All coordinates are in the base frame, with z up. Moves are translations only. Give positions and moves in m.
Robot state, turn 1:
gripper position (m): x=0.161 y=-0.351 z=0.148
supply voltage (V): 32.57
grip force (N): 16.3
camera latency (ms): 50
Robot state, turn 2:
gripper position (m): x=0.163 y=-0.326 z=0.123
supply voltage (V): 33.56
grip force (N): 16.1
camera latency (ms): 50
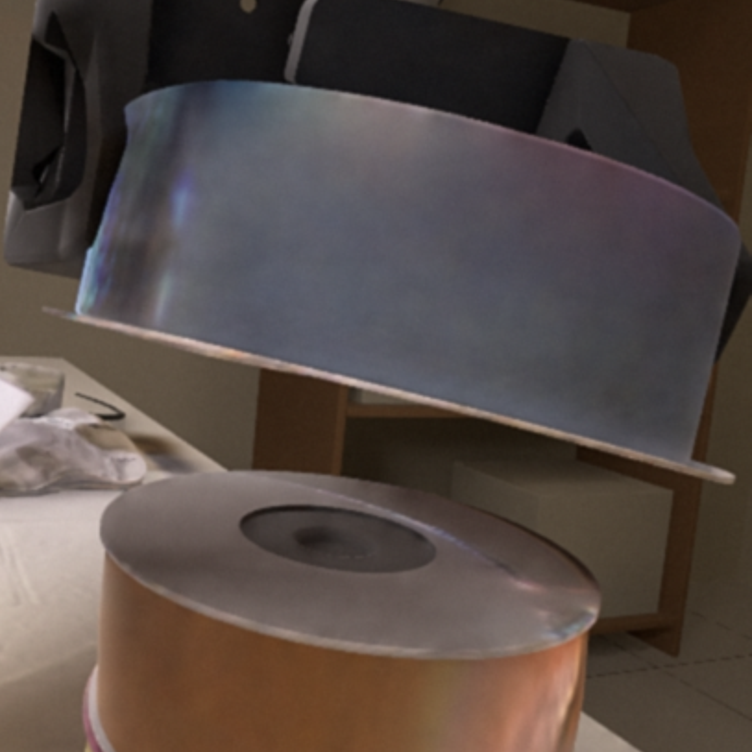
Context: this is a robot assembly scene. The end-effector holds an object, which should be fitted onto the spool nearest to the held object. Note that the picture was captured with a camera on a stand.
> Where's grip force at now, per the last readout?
16.1 N
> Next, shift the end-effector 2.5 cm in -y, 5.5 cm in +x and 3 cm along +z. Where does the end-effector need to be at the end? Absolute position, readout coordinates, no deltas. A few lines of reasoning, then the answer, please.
Now at x=0.163 y=-0.326 z=0.123
Move by x=0.055 y=-0.025 z=0.030
x: 0.163 + 0.055 = 0.218
y: -0.326 - 0.025 = -0.351
z: 0.123 + 0.030 = 0.153
=> x=0.218 y=-0.351 z=0.153
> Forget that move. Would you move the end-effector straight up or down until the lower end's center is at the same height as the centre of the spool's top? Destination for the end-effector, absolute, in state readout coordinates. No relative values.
x=0.163 y=-0.326 z=0.101
